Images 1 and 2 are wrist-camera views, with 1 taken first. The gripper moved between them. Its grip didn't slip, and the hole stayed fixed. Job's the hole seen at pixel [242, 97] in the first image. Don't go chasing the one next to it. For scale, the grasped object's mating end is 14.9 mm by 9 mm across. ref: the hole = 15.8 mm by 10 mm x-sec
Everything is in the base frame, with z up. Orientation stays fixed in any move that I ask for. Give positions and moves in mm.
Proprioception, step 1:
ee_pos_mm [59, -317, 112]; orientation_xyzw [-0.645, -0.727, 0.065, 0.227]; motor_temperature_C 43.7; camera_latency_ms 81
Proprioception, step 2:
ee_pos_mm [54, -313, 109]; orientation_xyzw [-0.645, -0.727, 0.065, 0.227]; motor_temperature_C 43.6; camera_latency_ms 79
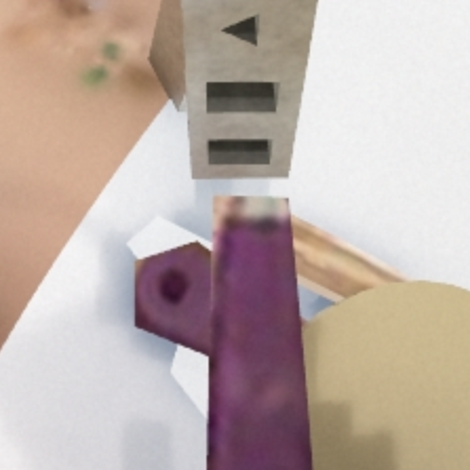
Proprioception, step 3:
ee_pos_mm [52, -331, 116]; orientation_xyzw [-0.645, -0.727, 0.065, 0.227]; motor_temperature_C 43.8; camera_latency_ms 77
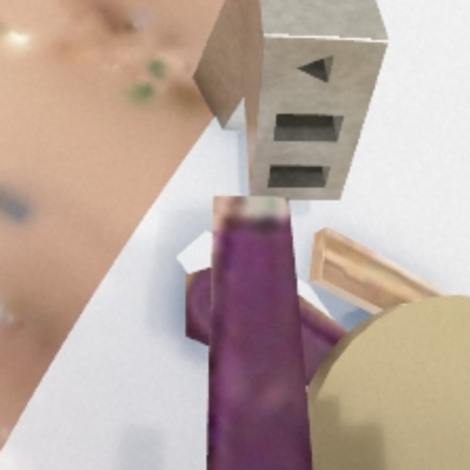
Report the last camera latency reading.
77 ms
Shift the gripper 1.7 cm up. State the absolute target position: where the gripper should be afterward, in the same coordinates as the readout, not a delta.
[52, -331, 133]
